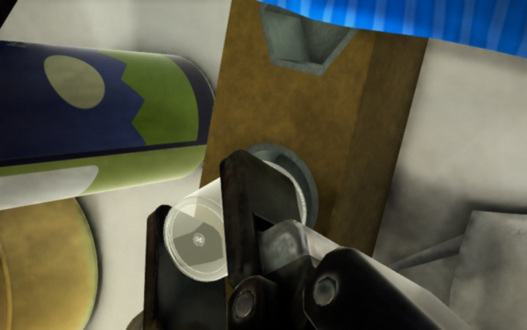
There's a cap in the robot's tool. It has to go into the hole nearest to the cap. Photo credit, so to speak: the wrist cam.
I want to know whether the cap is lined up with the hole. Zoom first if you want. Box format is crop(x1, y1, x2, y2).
crop(140, 70, 380, 310)
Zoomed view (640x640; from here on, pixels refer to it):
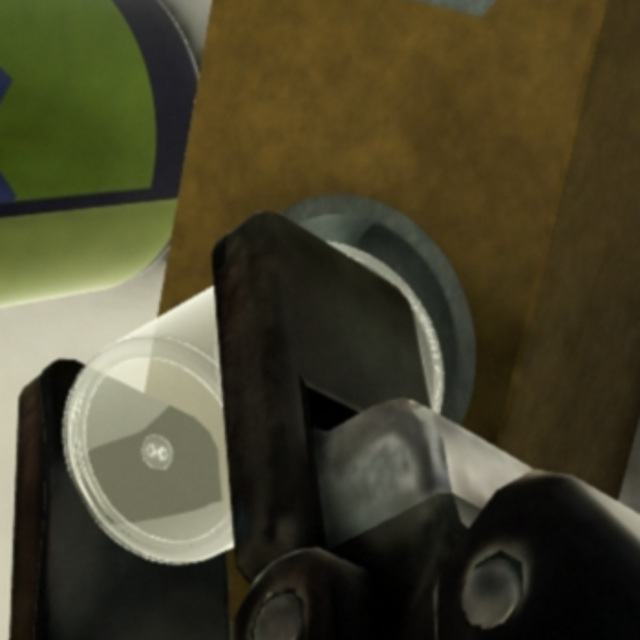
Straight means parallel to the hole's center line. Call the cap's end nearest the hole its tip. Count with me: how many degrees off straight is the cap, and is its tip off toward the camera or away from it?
5 degrees, away from the camera.
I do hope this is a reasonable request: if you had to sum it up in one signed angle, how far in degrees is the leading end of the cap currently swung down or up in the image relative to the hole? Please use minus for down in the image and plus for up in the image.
+6°
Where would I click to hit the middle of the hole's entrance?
(343, 343)
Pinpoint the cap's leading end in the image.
(326, 366)
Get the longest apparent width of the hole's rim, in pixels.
260
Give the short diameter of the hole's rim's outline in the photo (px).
212
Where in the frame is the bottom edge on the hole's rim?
(378, 469)
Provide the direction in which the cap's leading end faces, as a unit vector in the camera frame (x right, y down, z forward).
[0.46, -0.16, 0.87]
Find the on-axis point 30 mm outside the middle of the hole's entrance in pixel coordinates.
(167, 390)
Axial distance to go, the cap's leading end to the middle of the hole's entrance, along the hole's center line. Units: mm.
4.7 mm
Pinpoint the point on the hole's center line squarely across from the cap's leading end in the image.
(319, 349)
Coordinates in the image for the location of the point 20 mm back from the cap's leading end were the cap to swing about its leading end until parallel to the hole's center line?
(210, 399)
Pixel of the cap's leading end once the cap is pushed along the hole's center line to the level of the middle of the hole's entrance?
(351, 359)
